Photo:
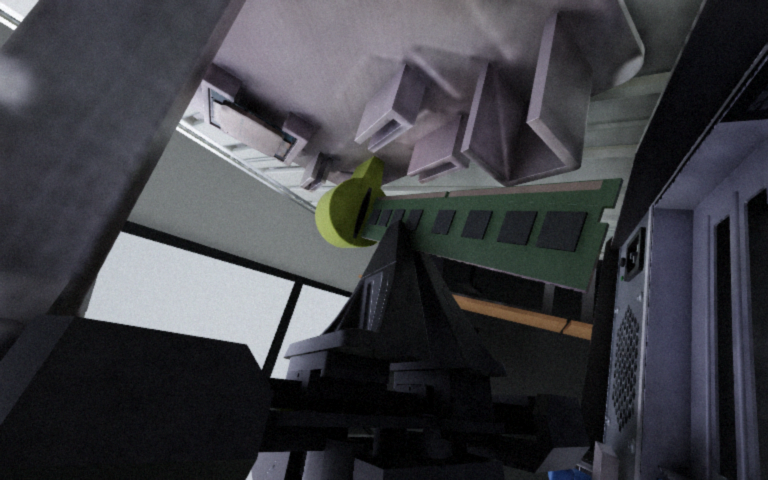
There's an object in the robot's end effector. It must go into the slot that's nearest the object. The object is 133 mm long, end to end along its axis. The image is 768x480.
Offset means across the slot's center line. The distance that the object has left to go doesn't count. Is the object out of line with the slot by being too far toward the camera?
No
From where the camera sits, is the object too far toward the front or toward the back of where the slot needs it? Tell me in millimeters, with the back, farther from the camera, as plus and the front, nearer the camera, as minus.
+1.4 mm
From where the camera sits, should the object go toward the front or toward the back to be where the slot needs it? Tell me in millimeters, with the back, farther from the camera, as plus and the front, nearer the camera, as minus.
-1.4 mm
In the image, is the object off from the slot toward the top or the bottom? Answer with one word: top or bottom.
bottom
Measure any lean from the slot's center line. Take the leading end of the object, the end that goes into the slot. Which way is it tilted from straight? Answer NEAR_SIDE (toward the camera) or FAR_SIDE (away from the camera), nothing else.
FAR_SIDE
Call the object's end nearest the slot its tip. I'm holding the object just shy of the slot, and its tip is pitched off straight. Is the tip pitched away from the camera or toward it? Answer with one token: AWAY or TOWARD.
AWAY
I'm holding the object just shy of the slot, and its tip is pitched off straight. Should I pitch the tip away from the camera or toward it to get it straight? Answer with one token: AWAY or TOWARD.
TOWARD
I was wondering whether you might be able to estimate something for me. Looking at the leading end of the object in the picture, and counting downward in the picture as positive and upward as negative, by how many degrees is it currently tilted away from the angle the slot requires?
-8°
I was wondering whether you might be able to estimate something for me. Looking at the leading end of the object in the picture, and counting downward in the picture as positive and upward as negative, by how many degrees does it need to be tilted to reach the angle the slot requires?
+8°
